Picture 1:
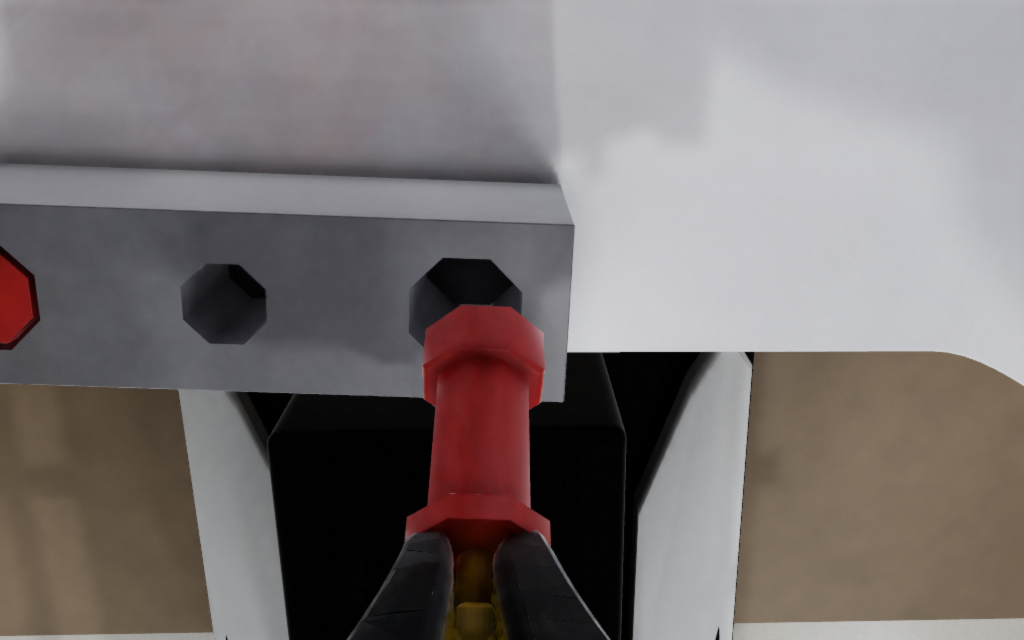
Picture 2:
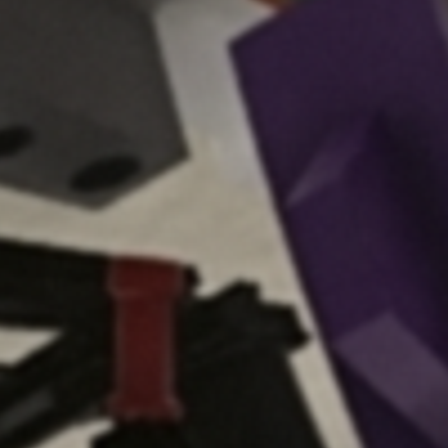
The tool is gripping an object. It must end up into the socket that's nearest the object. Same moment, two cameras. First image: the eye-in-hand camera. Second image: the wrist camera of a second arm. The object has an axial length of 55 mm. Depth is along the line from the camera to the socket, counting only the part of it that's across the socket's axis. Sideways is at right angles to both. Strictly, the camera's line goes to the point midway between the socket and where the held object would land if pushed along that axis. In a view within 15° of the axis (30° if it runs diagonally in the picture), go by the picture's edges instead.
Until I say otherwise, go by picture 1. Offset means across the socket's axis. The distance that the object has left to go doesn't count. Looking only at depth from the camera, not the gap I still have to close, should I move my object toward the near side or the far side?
Toward the far side.

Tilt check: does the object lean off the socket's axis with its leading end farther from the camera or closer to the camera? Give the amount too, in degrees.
closer, 25.8°

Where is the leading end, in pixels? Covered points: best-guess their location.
(484,343)

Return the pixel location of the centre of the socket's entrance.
(465,313)

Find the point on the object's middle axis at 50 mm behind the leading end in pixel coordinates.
(474,630)

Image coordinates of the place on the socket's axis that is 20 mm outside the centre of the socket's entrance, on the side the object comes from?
(460,349)

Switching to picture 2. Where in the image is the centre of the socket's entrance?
(105,174)

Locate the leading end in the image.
(146,257)

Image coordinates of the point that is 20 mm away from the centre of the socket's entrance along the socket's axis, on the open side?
(126,245)

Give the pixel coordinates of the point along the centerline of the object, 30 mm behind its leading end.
(144,375)

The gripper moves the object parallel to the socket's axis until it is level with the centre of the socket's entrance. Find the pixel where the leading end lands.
(121,172)

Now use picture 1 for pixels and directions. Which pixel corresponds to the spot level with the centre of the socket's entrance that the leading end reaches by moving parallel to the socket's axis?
(487,300)

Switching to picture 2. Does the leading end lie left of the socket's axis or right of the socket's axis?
right

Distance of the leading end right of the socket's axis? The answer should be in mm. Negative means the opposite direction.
4
